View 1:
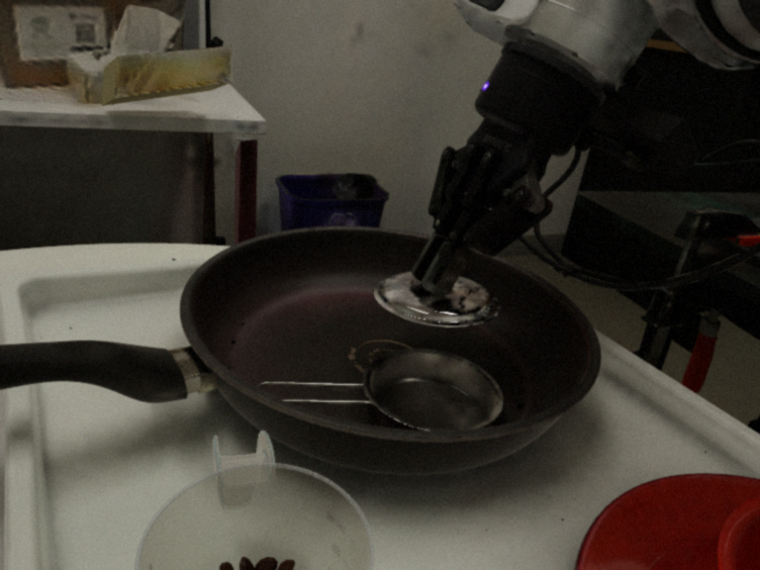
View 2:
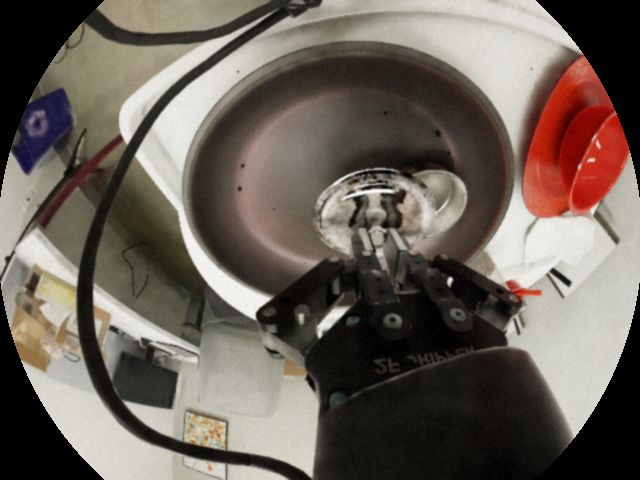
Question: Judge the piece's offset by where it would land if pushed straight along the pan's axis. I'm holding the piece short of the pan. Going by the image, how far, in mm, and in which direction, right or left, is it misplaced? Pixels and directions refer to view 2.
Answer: 16.5 mm, right
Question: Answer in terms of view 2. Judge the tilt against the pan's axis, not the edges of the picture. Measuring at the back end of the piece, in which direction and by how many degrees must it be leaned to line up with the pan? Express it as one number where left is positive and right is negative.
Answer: -4°
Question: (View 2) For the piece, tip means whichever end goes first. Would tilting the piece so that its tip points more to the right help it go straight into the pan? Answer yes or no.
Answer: no
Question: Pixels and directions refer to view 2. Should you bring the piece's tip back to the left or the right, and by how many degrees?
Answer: The left, 4°
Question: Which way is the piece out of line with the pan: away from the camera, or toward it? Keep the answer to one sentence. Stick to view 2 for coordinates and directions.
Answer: It is out of line toward the camera.
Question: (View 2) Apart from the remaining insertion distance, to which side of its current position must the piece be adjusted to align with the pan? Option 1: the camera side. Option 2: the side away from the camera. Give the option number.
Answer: 2
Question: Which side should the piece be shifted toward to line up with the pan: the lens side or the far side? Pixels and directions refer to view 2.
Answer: the far side
